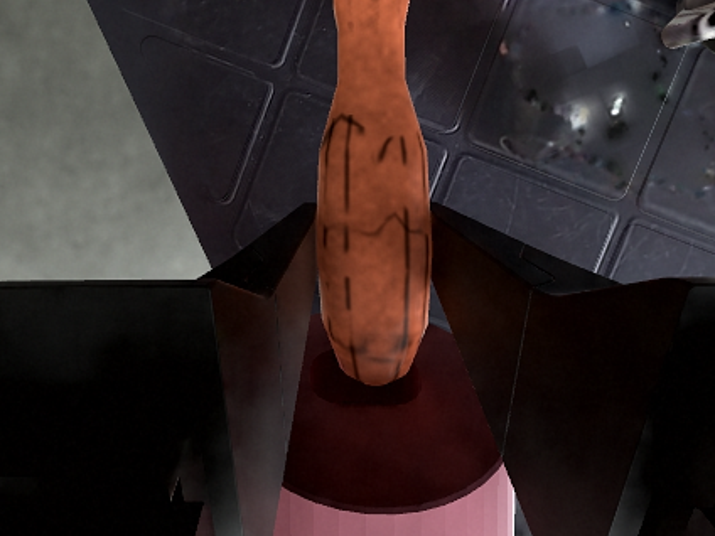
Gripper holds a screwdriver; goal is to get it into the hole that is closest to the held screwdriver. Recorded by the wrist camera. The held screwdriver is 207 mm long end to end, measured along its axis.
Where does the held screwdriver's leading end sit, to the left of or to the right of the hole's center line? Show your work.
Leading end at (373, 372), hole at (364, 373)
Gap along the axis ≈ 1.0 mm
Pushed straight in, it lands at (373, 375)
Its miss has a component of 9.7 px right
Scale that way ≈ 3.49 px/mm
Offset = 9.7 / 3.49 = 2.8 mm
So: Right
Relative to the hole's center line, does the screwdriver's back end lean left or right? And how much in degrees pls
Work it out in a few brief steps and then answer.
Leading end at (373, 372)
50 mm back along its center line: (372, 202)
If it were straight, that would be at (373, 200)
The difference has a component of 0.8 px left
At about 3.64 px/mm, that's 0.8 / 3.64 = 0.2 mm
Its back end leans asin(0.2 / 50) = 0° that way
So: 0°
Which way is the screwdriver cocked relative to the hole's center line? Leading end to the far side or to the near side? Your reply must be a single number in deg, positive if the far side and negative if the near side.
+4
